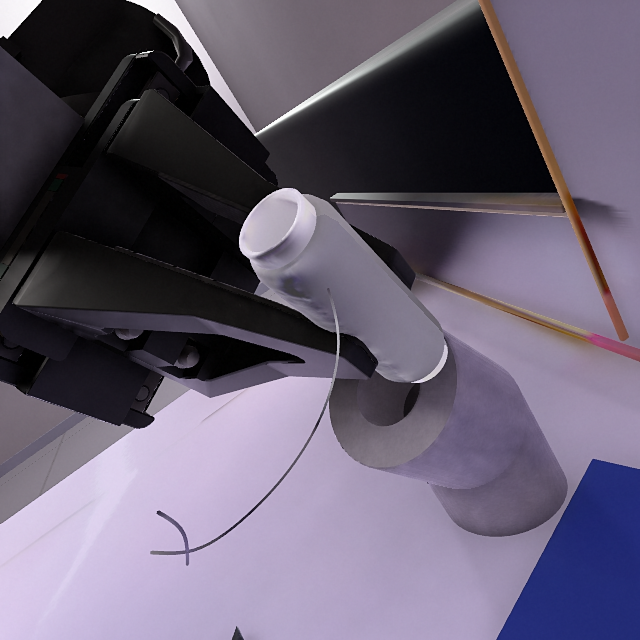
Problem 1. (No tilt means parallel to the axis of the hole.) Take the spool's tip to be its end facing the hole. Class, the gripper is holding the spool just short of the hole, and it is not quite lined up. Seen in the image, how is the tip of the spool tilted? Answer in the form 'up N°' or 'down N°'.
down 8°
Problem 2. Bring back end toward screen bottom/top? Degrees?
Toward screen bottom, 8°
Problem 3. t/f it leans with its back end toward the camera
true
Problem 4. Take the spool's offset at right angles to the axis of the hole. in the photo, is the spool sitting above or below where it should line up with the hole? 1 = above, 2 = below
1
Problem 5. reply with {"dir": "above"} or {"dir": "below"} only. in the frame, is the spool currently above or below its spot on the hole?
{"dir": "above"}
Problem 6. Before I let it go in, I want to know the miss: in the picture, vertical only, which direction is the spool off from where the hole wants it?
Up
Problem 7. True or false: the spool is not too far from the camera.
True
